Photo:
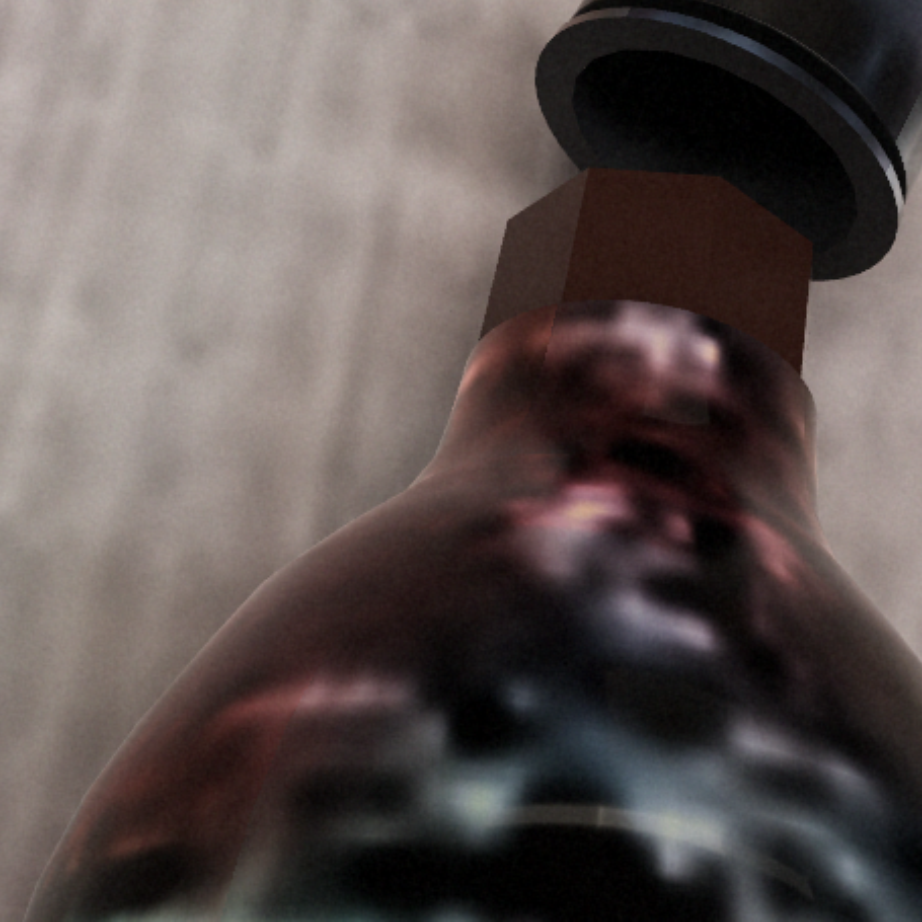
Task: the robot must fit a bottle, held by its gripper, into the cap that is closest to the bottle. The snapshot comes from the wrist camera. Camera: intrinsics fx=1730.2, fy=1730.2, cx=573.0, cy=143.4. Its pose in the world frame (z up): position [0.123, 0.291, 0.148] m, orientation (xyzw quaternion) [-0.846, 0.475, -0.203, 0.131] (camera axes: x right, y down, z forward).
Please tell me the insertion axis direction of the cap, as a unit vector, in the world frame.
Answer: [1.00, 0.00, -0.01]
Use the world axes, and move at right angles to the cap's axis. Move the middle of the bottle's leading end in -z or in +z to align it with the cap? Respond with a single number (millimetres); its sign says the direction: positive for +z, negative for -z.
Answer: 5.3
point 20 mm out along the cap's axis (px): (593, 364)
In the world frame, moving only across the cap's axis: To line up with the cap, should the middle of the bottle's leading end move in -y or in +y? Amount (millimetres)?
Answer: 1.2 mm +y
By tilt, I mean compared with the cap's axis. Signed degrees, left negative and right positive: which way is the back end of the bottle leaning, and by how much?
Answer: +16°
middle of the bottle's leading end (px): (660, 269)
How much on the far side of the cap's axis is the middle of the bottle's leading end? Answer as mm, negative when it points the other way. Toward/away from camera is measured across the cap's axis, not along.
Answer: 5.4
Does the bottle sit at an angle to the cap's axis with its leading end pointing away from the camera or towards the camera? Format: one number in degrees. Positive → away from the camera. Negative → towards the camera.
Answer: 13
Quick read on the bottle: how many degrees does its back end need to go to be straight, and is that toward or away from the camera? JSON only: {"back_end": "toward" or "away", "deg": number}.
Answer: {"back_end": "away", "deg": 13}
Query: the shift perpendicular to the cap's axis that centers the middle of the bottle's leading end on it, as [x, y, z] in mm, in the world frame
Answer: [0.1, 1.2, 5.3]
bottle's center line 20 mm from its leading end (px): (626, 492)
